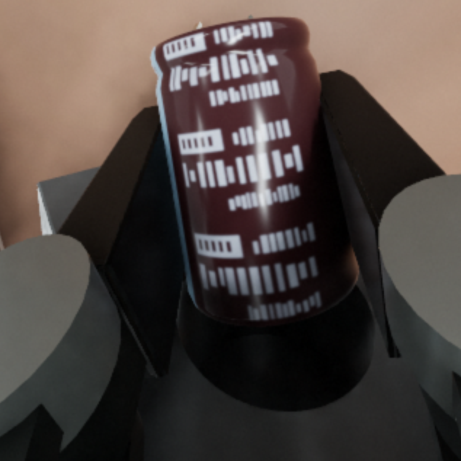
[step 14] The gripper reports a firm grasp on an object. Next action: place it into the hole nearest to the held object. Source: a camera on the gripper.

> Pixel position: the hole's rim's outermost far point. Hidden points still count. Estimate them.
x=273, y=240

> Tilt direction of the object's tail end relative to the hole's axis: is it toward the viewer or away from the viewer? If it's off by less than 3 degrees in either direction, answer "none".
Away

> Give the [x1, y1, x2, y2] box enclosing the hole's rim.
[176, 240, 375, 411]

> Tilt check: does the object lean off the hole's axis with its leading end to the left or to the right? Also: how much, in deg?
Right, 12 degrees

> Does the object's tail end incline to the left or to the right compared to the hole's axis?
Left

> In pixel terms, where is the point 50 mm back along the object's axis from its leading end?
x=224, y=20

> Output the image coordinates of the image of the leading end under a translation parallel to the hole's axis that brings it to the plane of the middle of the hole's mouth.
x=272, y=302

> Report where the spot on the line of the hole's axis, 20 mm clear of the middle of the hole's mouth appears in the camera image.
x=273, y=207

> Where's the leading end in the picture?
x=272, y=275
